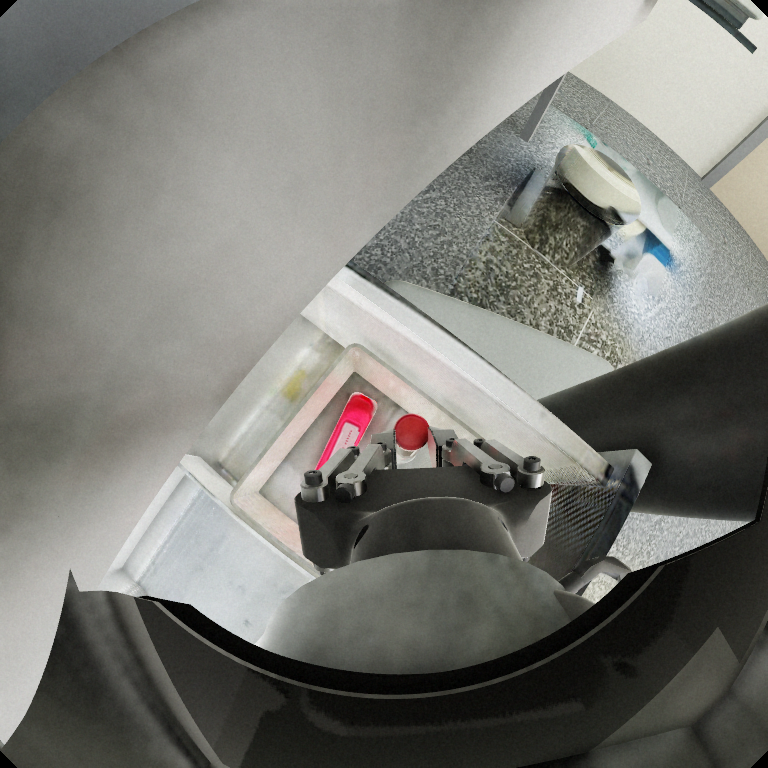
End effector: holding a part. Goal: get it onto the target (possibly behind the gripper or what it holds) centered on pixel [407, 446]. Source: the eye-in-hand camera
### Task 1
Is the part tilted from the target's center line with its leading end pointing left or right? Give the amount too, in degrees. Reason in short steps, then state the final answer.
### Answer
Leading end at [410, 433]
10 mm back along its center line: [411, 432]
If it were straight, that would be at [413, 432]
The difference has a component of 2.1 px left
At about 1.61 px/mm, that's 2.1 / 1.61 = 1.3 mm
Its back end leans asin(1.3 / 10) = 7° that way, so its leading end points right
Answer: right, 7 deg
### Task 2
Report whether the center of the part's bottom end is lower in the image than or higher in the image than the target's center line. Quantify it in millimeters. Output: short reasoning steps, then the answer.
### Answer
Leading end at [410, 433], target at [407, 446]
Gap along the axis ≈ 14.1 mm
Pushed straight on, it lands at [407, 435]
Its miss has a component of 10.9 px up in the image
Scale that way ≈ 1.47 px/mm
Offset = 10.9 / 1.47 = 7.4 mm
Answer: higher, 7.4 mm
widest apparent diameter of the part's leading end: 36 px
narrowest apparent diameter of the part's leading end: 35 px
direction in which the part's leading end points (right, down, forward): [0.04, 0.22, 0.97]
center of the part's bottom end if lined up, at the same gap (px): [410, 445]
